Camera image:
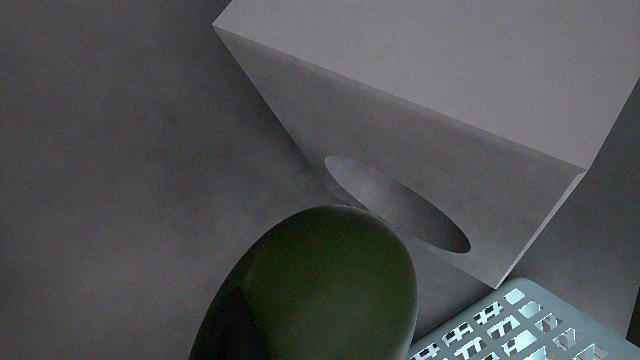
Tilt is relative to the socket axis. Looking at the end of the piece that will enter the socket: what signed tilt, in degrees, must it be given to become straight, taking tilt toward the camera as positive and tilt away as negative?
-5°
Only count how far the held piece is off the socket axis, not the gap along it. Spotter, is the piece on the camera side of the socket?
Yes
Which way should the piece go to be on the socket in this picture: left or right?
right
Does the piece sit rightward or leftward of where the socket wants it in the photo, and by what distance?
Leftward, 1.7 mm
